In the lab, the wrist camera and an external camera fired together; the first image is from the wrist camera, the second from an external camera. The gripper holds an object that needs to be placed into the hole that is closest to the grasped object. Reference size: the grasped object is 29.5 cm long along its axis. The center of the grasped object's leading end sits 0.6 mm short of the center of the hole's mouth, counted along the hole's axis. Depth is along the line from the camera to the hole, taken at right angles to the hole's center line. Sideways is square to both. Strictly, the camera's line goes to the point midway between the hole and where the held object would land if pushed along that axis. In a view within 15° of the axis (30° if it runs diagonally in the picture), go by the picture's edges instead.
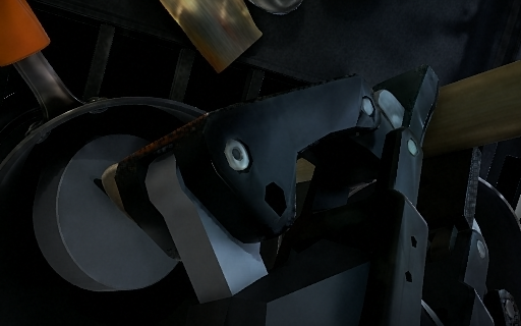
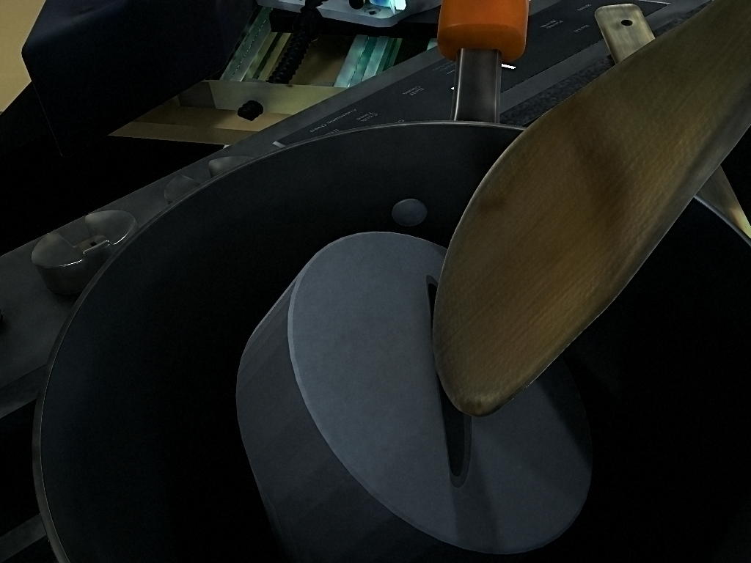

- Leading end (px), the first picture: [125, 210]
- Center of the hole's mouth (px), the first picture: [131, 209]
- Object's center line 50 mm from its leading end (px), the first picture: [172, 197]
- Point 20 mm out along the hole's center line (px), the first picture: [150, 205]
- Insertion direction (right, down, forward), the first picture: [-0.72, 0.19, 0.67]
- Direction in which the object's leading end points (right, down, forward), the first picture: [-0.67, 0.20, 0.71]
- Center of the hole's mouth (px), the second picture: [452, 374]
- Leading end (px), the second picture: [441, 359]
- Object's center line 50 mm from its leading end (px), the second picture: [561, 231]
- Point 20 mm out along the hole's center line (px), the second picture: [500, 332]
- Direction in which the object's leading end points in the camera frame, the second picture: [-0.48, 0.62, 0.62]
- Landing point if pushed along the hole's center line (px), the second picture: [440, 361]
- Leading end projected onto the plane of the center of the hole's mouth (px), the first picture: [124, 210]
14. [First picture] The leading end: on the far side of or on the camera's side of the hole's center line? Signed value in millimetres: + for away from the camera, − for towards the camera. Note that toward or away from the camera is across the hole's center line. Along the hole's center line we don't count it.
-5
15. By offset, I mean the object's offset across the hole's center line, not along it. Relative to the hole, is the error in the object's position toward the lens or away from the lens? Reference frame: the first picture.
Toward the lens
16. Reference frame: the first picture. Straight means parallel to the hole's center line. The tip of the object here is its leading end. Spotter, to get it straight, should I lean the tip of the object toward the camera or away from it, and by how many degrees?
Toward the camera, 3°
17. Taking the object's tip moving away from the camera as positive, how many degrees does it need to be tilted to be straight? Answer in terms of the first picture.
-3°
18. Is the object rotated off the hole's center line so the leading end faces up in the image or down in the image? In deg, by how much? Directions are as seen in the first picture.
Down, 1°
